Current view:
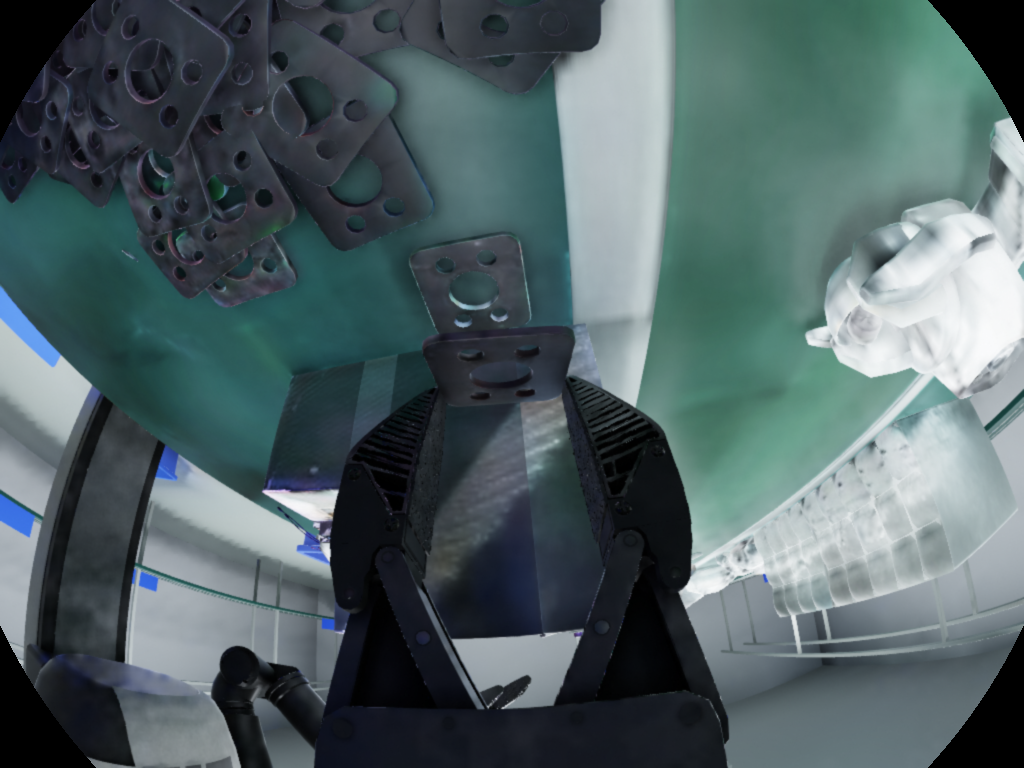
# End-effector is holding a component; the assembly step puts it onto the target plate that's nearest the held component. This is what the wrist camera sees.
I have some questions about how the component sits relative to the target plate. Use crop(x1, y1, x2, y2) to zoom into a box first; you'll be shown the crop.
crop(290, 140, 640, 490)
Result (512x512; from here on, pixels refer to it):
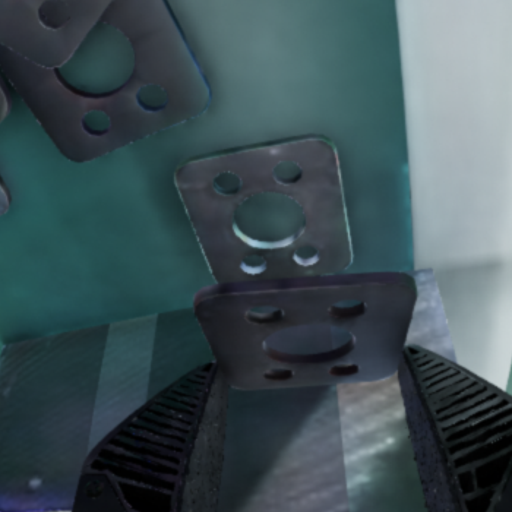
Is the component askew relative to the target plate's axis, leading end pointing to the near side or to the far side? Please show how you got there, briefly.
If it were straight, the component would be seen about 51° from end-on
It's seen about 64° from end-on
Its back end leans 64 - 51 = 13° to the far side, so its leading end points to the near side
Final answer: near side
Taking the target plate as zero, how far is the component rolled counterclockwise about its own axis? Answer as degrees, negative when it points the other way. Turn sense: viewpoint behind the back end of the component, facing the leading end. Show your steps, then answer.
Across its leading end, its midline runs from (211, 343) to (405, 329)
Matched to the target plate, that would run from (214, 347) to (406, 324)
So it's rolled about 7° clockwise
Final answer: -7
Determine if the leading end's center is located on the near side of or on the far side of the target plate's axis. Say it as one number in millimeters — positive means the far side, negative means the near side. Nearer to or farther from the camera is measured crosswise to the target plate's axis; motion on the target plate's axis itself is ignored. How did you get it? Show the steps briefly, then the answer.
Leading end at (308, 335), target plate at (269, 221)
Gap along the axis ≈ 54.0 mm
Pushed straight on, it lands at (299, 207)
Its miss has a component of 13.3 px to the near side
Scale that way ≈ 2.33 px/mm
Offset = 13.3 / 2.33 = 5.7 mm
Final answer: -5.7
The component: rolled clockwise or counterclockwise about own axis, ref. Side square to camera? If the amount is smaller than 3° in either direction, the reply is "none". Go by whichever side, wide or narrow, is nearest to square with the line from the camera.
none
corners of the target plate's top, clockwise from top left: (166, 166), (335, 134), (356, 271), (218, 293)
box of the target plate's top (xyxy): [166, 134, 356, 293]
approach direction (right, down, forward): [-0.07, -0.80, 0.59]
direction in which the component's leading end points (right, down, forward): [-0.07, -0.91, 0.40]
